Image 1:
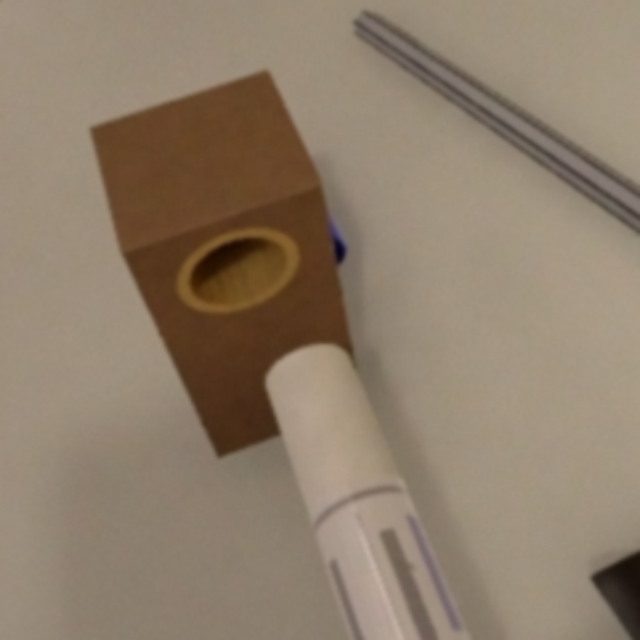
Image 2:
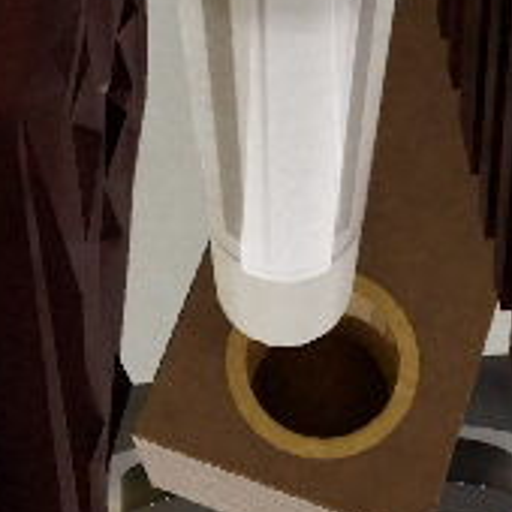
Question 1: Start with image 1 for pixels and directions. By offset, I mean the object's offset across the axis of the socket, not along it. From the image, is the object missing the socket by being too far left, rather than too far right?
No
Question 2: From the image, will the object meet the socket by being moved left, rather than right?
Yes
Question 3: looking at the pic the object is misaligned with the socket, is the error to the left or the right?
to the right
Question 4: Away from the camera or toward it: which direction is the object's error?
Away from the camera.
